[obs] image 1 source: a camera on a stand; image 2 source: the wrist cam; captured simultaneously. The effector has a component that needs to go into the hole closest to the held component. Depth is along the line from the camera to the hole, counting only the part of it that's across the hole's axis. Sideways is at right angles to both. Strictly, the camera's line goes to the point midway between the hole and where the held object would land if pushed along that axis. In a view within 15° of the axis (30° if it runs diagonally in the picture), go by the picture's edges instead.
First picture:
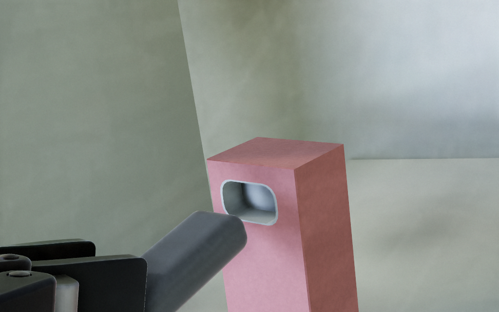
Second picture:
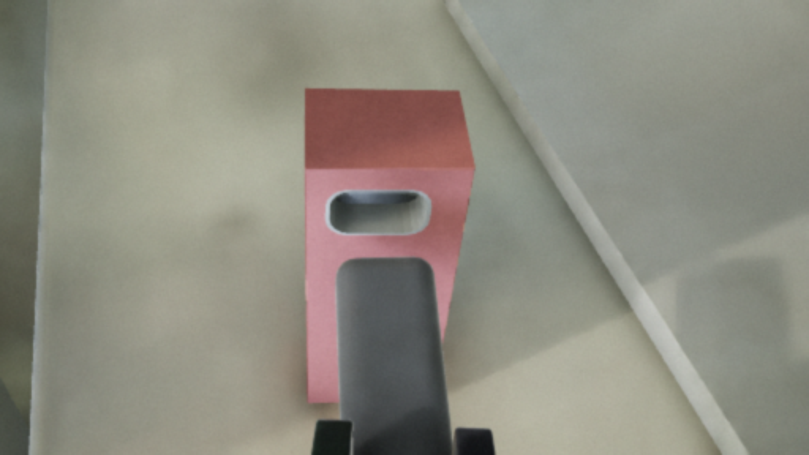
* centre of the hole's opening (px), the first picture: (248, 202)
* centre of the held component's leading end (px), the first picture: (225, 224)
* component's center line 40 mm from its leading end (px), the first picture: (150, 289)
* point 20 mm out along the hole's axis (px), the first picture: (213, 220)
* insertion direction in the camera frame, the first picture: [0.62, -0.28, 0.73]
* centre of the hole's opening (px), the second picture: (378, 213)
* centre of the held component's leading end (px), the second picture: (383, 264)
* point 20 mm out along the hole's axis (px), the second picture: (383, 272)
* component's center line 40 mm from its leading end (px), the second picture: (394, 420)
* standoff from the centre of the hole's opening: 15 mm
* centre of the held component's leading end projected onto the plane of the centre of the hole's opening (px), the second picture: (380, 221)
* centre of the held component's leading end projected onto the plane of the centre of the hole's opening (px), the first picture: (250, 210)
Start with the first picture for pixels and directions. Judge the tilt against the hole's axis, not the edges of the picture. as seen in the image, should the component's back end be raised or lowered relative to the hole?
it should be raised.
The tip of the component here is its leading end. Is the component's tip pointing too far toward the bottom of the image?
No
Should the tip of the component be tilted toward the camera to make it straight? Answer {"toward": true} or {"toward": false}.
{"toward": false}
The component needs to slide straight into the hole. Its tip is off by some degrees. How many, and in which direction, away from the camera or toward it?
5 degrees, toward the camera.
